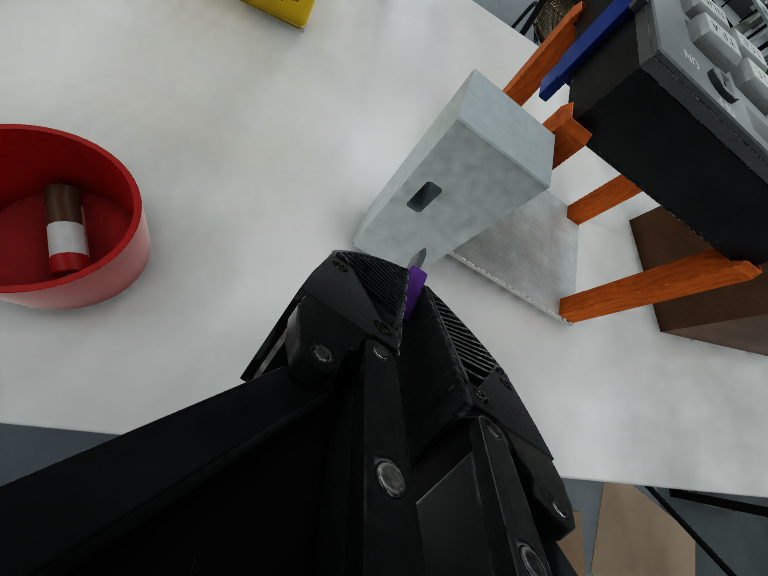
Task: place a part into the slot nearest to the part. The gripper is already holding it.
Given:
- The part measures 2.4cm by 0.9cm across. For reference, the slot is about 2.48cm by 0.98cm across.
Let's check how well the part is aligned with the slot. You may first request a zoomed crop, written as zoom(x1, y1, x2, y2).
zoom(380, 130, 560, 310)
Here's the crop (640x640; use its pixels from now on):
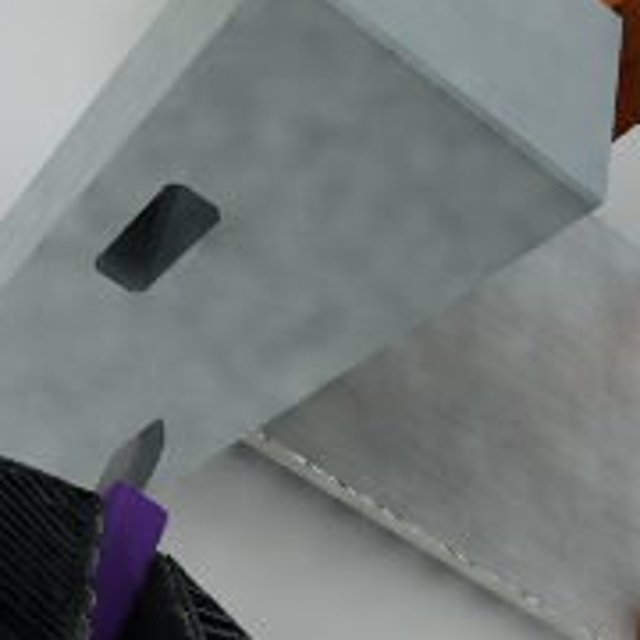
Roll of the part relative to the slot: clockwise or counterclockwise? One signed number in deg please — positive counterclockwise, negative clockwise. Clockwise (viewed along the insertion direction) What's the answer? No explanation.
0
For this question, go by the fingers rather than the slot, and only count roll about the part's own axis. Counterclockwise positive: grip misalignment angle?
-3°
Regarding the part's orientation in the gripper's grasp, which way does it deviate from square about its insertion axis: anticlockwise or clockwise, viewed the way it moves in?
Clockwise
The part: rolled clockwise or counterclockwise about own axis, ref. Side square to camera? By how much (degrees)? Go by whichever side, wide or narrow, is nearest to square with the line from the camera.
18 deg clockwise
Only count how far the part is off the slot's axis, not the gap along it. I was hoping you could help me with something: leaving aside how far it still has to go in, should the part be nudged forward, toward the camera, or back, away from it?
forward
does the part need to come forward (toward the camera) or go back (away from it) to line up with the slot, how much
forward, 2.3 mm
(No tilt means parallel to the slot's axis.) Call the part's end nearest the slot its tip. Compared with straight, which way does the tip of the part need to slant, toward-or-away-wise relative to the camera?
Toward the camera
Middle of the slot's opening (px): (154,241)
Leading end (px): (147,429)
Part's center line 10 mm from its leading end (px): (123,480)
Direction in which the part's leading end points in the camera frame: [0.39, -0.77, 0.50]
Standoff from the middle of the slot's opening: 32.8 mm
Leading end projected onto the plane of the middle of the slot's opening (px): (199,266)
